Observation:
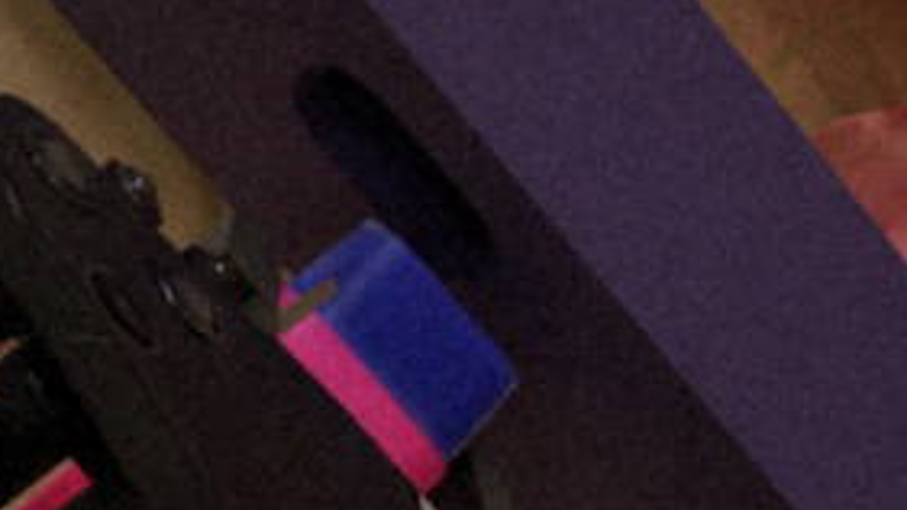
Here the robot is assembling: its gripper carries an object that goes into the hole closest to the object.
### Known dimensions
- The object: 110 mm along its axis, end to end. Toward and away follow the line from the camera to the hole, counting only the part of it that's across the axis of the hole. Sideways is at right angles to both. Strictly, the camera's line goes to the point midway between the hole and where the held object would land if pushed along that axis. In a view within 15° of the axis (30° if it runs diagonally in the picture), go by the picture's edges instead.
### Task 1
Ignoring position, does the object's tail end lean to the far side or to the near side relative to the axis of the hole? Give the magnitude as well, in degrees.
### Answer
Far side, 14 deg
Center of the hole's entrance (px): (394,177)
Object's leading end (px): (442,303)
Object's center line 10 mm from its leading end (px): (372,369)
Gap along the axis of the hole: 6.3 mm
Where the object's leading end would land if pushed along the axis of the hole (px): (480,264)
